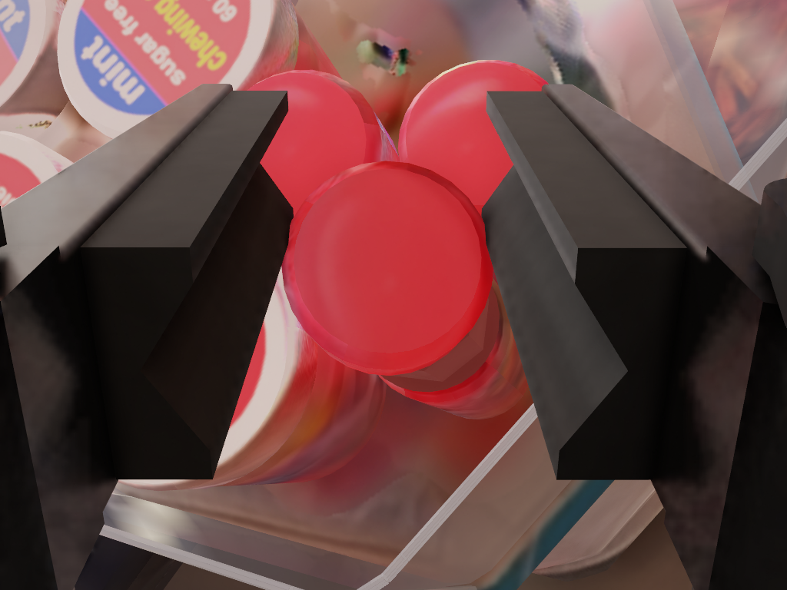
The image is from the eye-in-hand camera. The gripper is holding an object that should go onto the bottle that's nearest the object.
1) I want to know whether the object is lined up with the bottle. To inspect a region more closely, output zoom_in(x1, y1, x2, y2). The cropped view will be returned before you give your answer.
zoom_in(250, 180, 510, 440)
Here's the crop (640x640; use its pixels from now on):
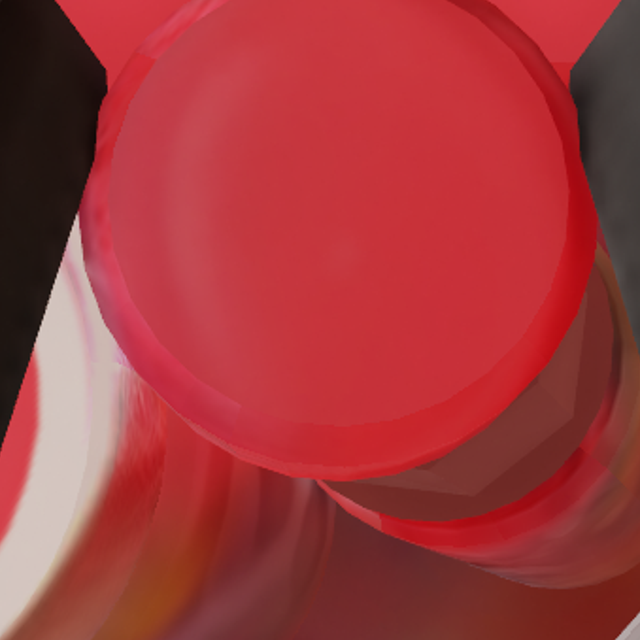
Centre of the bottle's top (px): (382, 297)
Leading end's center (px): (338, 252)
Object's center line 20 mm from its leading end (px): (338, 193)
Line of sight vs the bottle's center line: 17°
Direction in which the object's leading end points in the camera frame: [-0.01, 0.14, 0.99]
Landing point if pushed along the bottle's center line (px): (363, 273)
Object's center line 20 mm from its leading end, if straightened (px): (251, 175)
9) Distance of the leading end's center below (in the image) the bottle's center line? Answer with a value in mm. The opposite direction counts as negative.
-2
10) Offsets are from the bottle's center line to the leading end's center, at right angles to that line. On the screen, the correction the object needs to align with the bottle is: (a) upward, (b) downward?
(b) downward
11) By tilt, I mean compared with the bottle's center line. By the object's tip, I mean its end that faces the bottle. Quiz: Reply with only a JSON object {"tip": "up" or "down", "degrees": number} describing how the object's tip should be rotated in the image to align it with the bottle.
{"tip": "down", "degrees": 3}
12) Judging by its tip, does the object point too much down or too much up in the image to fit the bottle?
up
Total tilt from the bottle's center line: 14°
